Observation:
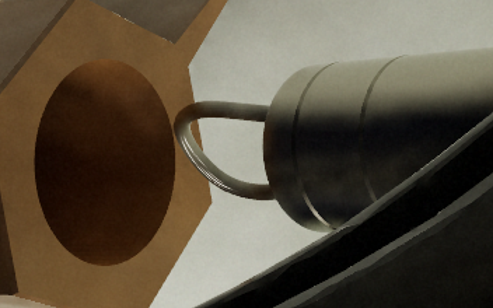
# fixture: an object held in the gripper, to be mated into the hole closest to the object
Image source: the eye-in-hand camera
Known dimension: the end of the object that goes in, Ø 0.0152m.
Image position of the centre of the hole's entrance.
[108, 161]

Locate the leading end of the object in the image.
[188, 153]

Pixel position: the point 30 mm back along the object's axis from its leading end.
[431, 141]

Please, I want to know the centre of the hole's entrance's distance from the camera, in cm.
14.6 cm

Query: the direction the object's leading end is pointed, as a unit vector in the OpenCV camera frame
[-0.76, 0.14, 0.63]

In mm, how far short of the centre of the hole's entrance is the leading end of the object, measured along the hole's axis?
5 mm

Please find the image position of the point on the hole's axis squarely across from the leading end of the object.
[148, 159]

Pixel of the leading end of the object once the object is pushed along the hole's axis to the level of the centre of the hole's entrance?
[150, 155]

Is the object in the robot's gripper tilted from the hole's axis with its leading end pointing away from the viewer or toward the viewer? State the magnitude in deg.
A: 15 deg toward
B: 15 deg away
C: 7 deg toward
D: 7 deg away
D

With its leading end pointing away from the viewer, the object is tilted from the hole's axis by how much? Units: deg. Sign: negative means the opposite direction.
7

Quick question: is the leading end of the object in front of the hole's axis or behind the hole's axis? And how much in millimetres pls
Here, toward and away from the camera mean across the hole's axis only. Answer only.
Behind, 6 mm

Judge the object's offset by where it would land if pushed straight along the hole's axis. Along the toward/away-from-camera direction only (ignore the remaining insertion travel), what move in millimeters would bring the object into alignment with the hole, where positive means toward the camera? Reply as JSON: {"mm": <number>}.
{"mm": 6}
